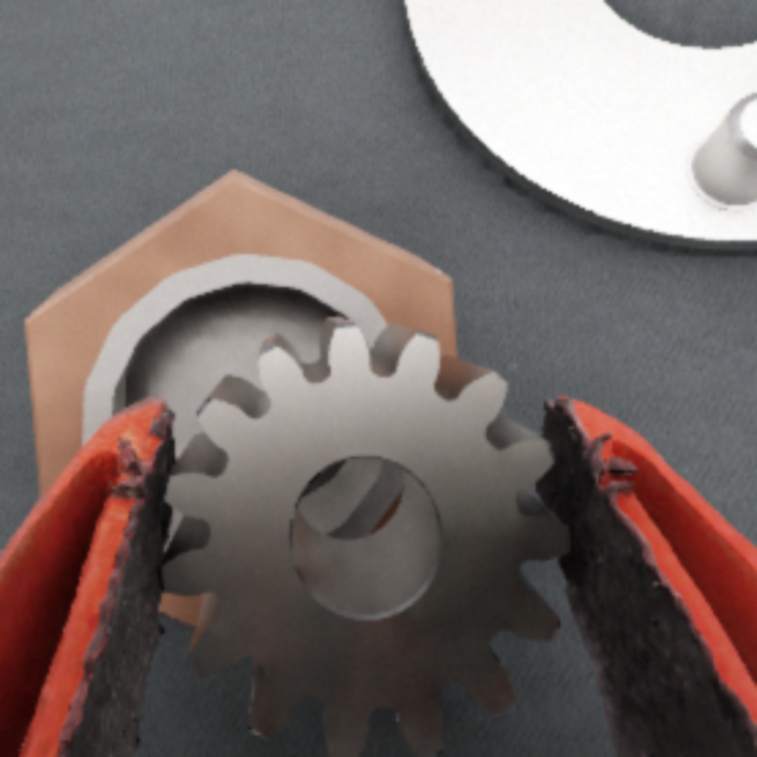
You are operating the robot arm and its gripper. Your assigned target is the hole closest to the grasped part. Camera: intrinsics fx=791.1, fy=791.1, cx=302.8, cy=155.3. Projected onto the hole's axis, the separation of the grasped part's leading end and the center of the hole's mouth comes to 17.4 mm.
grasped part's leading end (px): (347, 478)
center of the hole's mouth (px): (252, 421)
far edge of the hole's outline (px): (280, 556)
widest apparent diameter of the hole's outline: 282 px
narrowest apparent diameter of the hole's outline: 271 px
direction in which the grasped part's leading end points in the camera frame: [-0.02, 0.18, 0.98]
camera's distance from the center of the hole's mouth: 12.8 cm
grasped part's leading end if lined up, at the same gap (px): (256, 469)
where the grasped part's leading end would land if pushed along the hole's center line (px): (331, 430)
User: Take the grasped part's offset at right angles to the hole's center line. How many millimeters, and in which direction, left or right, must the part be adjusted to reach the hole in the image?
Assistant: 11.5 mm, left
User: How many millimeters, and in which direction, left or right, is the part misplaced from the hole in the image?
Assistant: 11.5 mm, right
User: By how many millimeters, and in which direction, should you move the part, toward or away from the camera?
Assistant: 4.1 mm toward the camera
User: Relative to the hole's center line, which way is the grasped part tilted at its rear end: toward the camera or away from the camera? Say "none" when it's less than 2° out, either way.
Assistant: toward
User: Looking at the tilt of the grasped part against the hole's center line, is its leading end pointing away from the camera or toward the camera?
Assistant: away
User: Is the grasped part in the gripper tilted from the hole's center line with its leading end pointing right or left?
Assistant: right
